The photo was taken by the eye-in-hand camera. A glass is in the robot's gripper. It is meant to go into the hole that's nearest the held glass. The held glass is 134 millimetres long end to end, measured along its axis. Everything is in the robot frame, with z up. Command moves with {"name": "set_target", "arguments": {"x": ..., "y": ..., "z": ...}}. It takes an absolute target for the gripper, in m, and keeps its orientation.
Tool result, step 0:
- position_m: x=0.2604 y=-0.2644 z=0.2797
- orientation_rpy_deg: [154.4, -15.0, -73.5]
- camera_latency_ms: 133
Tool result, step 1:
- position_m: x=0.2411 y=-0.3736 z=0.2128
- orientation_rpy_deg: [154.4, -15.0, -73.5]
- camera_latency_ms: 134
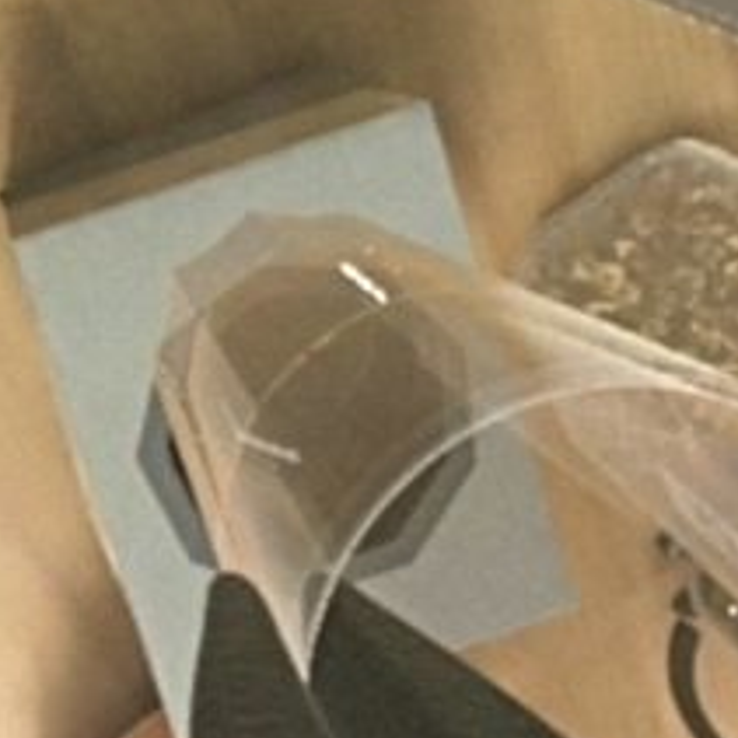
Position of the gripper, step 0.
x=0.2604 y=-0.2644 z=0.2797
